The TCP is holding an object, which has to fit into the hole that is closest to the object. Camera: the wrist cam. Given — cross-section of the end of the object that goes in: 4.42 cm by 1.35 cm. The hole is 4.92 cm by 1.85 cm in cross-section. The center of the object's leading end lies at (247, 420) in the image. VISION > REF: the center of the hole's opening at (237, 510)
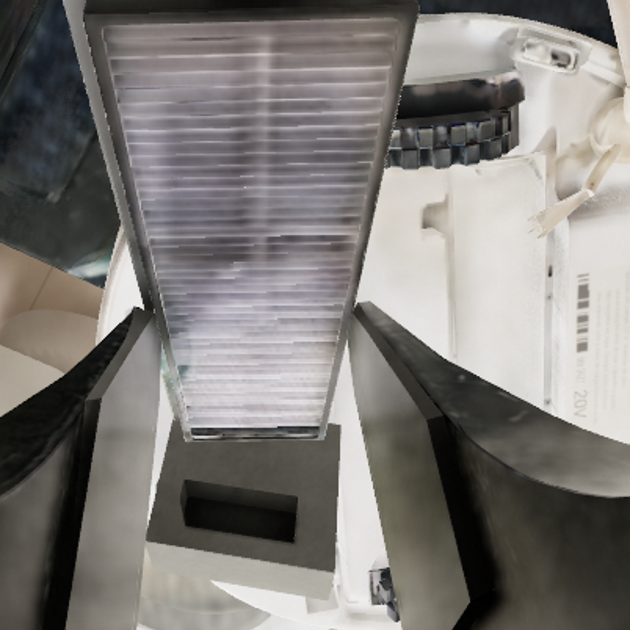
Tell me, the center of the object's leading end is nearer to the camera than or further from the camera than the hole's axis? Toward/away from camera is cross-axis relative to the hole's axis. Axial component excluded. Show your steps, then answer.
Leading end at (247, 420), hole at (237, 510)
Gap along the axis ≈ 103.1 mm
Pushed straight in, it lands at (251, 538)
Its miss has a component of 29.0 px nearer to the camera
Scale that way ≈ 2.61 px/mm
Offset = 29.0 / 2.61 = 11.1 mm
Answer: Nearer
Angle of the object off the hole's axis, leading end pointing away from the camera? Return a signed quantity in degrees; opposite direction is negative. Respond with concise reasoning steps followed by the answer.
If it were straight, the object would be seen about 26° from end-on
It's seen about 21° from end-on
Its rear end leans 26 - 21 = 5° nearer to the camera, so its leading end points further from the camera
Answer: 5
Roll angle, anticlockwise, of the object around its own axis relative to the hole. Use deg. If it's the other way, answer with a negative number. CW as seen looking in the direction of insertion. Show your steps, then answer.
Across its leading end, its midline runs from (173, 421) to (321, 418)
Matched to the hole, that would run from (174, 409) to (322, 430)
So it's rolled about 9° anticlockwise
Answer: 9
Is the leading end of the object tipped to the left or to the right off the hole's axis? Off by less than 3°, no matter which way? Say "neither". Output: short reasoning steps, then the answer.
Leading end at (247, 420)
50 mm back along its center line: (244, 341)
If it were straight, that would be at (243, 324)
The difference has a component of 0.2 px to the left
At about 4.15 px/mm, that's 0.2 / 4.15 = 0.0 mm
Its rear end leans asin(0.0 / 50) = 0° that way
Answer: neither
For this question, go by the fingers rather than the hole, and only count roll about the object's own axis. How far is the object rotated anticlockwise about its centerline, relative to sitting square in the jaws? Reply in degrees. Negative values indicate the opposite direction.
-1
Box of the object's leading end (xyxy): [173, 396, 323, 443]
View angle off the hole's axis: 19°
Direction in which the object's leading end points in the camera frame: [0.03, 0.65, 0.76]
